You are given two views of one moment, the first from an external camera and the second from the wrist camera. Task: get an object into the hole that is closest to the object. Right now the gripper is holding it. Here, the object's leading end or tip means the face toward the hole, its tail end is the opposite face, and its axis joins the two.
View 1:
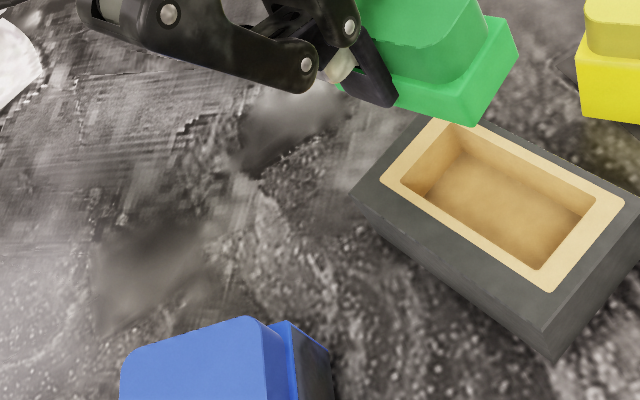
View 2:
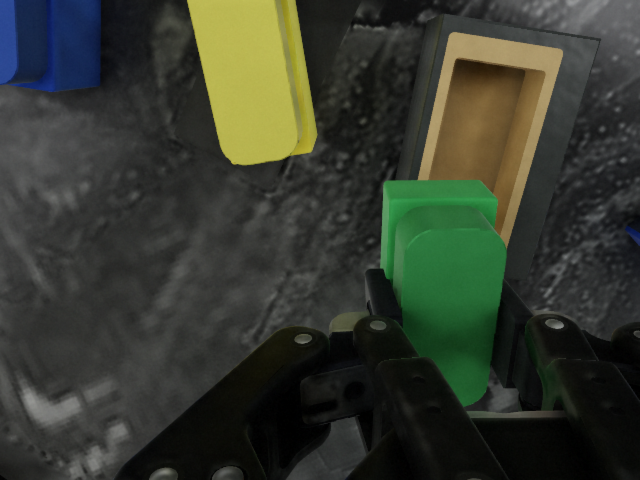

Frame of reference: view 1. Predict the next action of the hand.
Swing the object's tail end 4° right, pivoting on its leading end. Turn it 9° clockwise, as seen from its tail end. Shift the object 6.7 mm right and 39.7 mm toward the camera. Then push it straight in.
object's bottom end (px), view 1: [421, 73]
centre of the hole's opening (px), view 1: [490, 189]
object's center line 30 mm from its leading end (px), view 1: [389, 16]
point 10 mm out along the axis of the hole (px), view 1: [484, 175]
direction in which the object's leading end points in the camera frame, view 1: [0.47, 0.47, 0.75]
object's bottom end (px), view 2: [425, 268]
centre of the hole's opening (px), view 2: [478, 154]
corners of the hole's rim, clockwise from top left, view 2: [455, 56], [546, 71], [498, 241], [417, 228]
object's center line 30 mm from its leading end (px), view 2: [444, 315]
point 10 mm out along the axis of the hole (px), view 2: [485, 159]
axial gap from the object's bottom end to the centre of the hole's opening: 27.4 mm
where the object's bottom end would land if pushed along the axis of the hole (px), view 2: [415, 241]
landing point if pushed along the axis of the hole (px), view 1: [440, 116]
